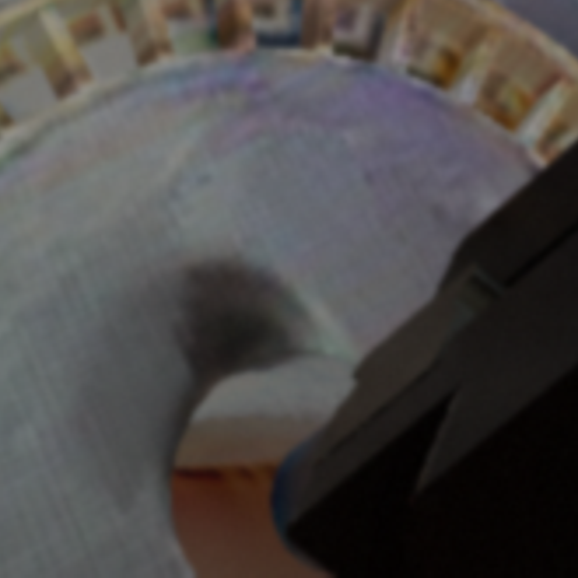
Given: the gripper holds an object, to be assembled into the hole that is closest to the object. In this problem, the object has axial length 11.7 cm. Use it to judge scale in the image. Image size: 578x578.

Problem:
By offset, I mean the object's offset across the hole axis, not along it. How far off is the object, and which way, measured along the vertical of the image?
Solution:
3.6 mm toward the bottom

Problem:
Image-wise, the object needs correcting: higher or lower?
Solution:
Higher

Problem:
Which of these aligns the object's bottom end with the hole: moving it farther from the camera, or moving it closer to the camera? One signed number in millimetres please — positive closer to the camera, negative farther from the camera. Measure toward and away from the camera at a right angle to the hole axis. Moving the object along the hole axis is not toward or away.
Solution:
0.3

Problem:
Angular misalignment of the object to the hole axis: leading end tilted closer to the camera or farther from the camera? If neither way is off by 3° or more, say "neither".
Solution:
Closer

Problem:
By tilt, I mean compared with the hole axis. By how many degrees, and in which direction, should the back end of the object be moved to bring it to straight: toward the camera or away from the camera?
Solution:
12°, toward the camera

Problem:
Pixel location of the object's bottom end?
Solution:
(328, 506)

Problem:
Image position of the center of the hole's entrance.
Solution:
(299, 482)

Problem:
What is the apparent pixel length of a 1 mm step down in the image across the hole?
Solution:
9.7

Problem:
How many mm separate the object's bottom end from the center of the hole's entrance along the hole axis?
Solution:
3.2 mm

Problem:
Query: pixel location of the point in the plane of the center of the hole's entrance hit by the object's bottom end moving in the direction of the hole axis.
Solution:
(316, 513)

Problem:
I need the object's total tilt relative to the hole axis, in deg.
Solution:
13°

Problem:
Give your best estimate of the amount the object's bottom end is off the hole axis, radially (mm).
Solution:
3.6 mm
